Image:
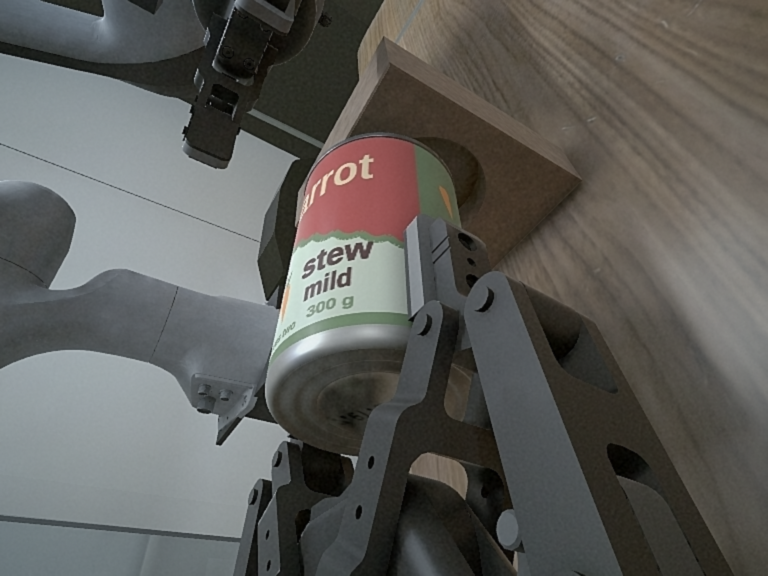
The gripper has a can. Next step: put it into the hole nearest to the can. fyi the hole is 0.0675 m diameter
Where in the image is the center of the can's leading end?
(380, 202)

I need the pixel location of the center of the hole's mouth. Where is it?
(421, 197)

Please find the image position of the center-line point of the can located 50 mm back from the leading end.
(379, 283)

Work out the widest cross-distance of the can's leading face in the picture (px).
151 px

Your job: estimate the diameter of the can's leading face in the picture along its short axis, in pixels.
126 px

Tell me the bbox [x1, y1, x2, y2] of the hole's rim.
[356, 136, 485, 246]

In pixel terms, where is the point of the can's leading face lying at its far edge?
(392, 257)

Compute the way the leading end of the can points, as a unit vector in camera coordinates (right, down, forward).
[0.00, -0.71, 0.70]

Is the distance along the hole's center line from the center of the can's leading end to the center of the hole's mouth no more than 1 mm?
No

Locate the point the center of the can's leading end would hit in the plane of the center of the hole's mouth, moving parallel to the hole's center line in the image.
(376, 164)

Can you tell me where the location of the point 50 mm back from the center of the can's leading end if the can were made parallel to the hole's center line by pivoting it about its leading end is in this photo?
(389, 282)

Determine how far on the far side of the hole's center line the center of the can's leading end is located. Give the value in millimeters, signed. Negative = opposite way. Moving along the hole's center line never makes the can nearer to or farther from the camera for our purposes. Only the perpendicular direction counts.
-24

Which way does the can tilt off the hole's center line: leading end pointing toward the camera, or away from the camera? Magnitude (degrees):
Away, 1 deg

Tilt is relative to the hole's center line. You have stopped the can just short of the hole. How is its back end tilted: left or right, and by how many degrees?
Left, 4°

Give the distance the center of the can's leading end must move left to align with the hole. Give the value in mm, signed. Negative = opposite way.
-20
